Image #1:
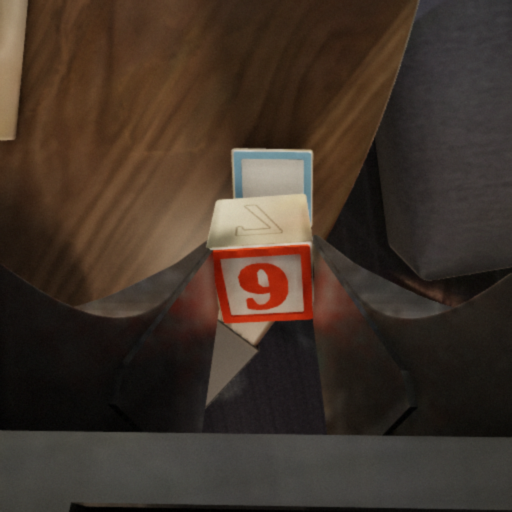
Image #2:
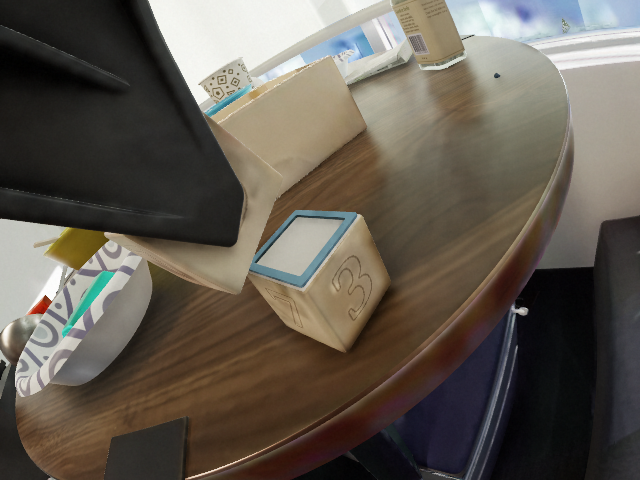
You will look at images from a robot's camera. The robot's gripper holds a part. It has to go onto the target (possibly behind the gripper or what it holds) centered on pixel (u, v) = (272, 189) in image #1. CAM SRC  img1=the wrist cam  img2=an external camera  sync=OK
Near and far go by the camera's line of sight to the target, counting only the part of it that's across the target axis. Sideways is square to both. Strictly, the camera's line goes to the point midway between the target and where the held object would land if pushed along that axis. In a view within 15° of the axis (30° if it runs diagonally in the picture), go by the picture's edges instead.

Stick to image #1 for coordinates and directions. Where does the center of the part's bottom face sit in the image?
x=264, y=233
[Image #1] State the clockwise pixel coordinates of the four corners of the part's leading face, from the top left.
x=215, y=198, x=306, y=191, x=309, y=264, x=228, y=269
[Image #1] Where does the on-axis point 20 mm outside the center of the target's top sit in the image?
x=273, y=198
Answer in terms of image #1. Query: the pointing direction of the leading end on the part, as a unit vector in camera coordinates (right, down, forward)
[0.03, -0.61, 0.79]
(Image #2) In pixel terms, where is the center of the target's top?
x=297, y=241
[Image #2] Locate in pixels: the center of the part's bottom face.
x=232, y=234
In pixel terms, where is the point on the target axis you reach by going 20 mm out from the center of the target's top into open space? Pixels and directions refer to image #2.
x=259, y=186
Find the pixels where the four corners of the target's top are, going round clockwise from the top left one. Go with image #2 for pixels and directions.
x=295, y=209, x=360, y=210, x=300, y=286, x=241, y=268
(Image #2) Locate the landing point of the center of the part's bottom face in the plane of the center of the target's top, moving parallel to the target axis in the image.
x=263, y=272
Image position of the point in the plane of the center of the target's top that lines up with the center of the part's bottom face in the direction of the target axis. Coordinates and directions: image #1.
x=264, y=224
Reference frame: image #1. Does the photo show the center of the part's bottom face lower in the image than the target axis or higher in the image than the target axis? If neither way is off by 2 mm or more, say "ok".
Lower
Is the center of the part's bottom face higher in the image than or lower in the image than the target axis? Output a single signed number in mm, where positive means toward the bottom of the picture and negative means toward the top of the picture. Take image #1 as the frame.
13.1
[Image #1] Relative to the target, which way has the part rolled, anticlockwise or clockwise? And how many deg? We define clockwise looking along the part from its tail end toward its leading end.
Anticlockwise, 5.4°
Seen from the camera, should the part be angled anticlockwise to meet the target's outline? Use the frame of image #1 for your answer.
No
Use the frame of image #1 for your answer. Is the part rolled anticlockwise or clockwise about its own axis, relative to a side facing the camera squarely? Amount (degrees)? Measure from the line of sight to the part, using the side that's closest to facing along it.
Anticlockwise, 6.4°
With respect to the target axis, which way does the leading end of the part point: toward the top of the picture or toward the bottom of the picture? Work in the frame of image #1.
Up
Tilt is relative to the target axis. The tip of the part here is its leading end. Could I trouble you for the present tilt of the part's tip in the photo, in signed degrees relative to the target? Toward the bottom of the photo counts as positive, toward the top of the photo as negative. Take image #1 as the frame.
-21.2°
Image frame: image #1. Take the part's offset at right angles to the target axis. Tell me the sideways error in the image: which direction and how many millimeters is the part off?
Left, 2.9 mm
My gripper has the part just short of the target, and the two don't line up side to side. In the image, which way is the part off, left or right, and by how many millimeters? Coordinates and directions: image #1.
Left, 2.9 mm
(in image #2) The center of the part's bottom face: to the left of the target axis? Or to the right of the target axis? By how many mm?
Left, 13.2 mm
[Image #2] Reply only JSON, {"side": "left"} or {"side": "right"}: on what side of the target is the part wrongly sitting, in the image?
{"side": "left"}
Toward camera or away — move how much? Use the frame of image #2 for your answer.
2.5 mm away from the camera.
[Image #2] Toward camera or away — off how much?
2.5 mm toward the camera.
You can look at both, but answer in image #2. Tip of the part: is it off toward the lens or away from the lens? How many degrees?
Away from the lens, 8.2°
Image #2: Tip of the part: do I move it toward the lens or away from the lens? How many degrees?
Toward the lens, 8.2°
